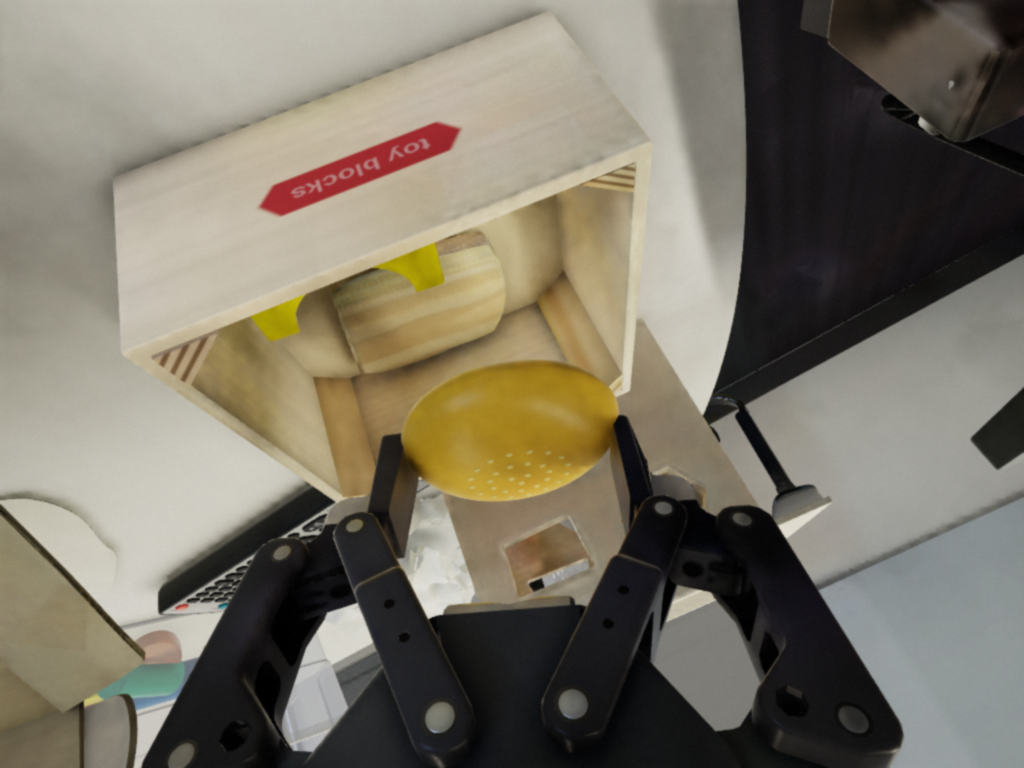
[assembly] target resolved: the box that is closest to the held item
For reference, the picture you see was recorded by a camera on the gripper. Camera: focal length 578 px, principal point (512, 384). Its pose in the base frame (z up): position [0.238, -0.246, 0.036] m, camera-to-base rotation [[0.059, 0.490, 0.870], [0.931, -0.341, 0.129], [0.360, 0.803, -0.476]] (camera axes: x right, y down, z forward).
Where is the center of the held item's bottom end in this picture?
(509, 421)
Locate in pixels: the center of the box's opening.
(456, 378)
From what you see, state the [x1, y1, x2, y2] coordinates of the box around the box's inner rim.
[147, 161, 636, 503]
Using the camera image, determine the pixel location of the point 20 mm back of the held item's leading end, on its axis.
(519, 474)
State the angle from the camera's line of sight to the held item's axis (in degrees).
59.4°
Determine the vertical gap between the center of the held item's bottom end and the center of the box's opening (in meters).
0.016 m
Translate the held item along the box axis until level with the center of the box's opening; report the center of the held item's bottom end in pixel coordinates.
(492, 382)
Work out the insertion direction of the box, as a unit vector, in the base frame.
[0.00, 0.00, -1.00]
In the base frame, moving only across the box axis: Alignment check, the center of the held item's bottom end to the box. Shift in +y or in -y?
-y
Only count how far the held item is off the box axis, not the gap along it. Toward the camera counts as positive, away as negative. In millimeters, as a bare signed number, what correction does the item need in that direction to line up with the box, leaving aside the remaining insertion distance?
12
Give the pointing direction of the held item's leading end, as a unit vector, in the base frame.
[0.08, 0.20, -0.98]
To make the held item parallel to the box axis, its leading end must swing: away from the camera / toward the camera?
Toward
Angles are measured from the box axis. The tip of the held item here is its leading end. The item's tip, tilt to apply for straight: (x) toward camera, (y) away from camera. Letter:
x
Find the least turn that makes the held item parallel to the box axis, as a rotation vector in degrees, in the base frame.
[-12, 5, 0]
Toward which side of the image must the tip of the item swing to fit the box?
Left
